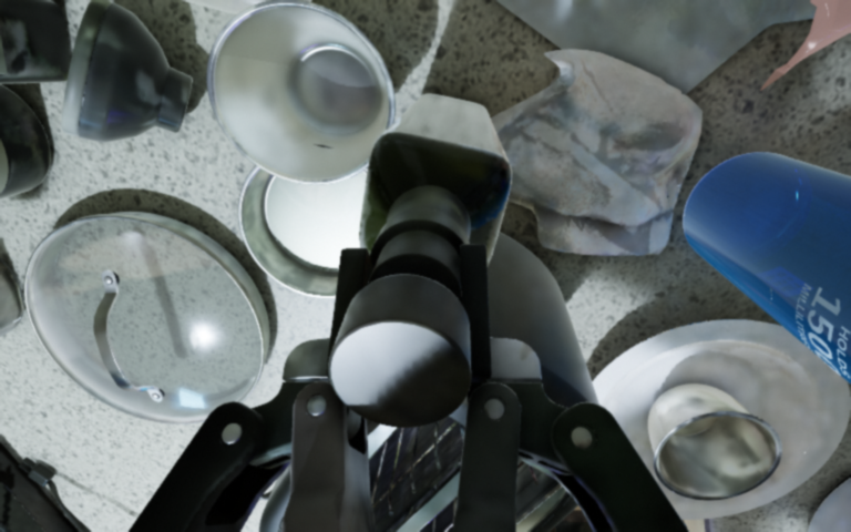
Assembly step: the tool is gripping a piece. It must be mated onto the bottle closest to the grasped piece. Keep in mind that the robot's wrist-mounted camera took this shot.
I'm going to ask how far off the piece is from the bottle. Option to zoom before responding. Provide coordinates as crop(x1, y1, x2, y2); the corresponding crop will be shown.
crop(310, 220, 540, 450)
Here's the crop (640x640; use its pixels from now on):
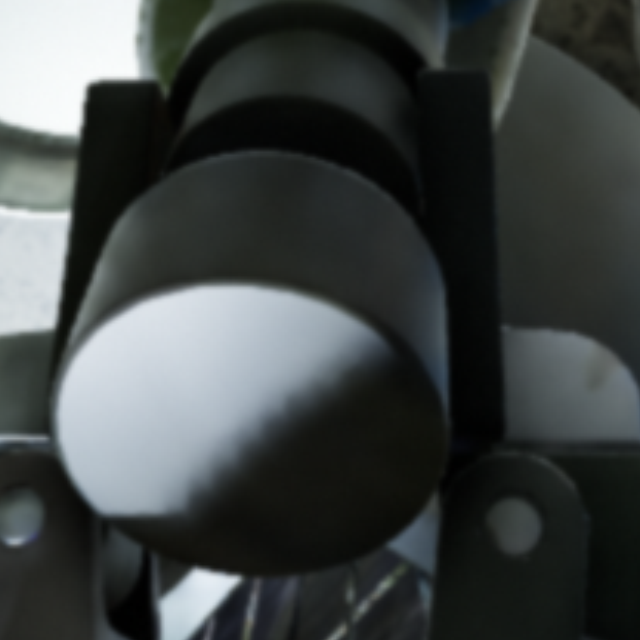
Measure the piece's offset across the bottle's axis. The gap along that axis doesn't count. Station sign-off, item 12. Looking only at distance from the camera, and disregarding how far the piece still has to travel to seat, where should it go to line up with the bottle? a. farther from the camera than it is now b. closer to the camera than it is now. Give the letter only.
b
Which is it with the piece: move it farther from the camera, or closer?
Move it closer to the camera, 3 mm.
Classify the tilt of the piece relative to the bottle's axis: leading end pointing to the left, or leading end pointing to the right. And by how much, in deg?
1° left
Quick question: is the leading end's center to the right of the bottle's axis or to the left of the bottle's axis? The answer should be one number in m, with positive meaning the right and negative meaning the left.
0.000
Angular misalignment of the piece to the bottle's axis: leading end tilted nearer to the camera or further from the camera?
Nearer
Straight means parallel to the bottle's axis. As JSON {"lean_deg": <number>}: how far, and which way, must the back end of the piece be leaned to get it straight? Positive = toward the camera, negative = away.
{"lean_deg": 4}
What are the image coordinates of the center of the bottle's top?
(288, 219)
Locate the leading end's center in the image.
(272, 291)
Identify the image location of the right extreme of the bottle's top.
(420, 247)
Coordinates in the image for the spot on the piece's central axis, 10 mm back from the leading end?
(260, 364)
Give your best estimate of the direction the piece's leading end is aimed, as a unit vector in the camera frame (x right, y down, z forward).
[0.07, -0.49, 0.87]
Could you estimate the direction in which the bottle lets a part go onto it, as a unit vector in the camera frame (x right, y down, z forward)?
[0.08, -0.41, 0.91]
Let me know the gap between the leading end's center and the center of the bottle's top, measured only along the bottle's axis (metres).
0.007
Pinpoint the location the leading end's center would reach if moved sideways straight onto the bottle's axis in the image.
(280, 258)
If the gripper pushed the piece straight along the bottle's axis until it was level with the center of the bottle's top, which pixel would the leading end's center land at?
(281, 250)
